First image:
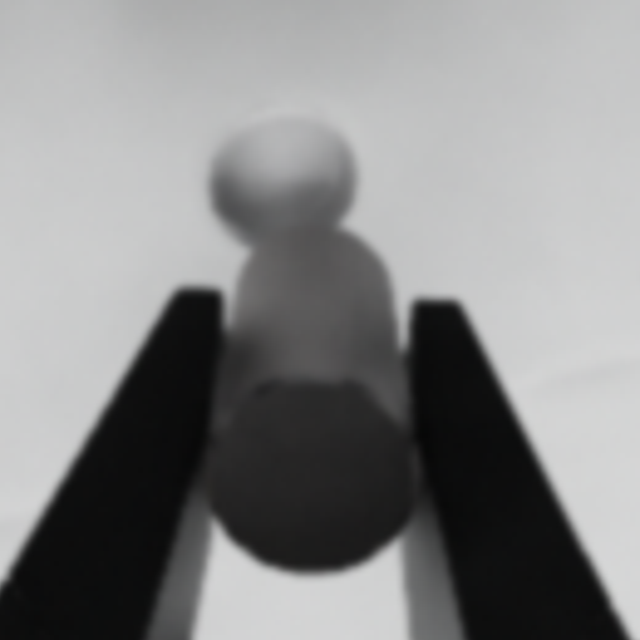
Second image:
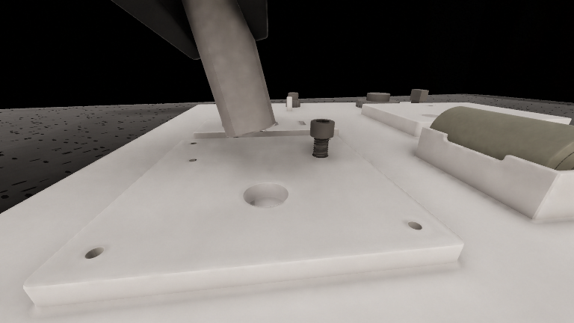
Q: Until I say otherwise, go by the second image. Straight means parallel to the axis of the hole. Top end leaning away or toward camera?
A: away

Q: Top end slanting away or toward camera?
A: away

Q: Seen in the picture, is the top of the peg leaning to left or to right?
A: left

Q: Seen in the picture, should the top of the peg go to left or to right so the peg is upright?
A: right

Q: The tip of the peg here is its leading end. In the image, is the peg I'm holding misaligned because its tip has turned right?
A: Yes

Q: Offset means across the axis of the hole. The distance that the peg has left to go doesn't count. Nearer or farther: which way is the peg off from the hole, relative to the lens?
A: Nearer

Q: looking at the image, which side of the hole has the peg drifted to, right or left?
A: left

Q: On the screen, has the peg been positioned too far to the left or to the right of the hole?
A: It has been positioned too far to the left.

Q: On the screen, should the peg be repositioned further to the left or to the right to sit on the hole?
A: It should be repositioned further to the right.
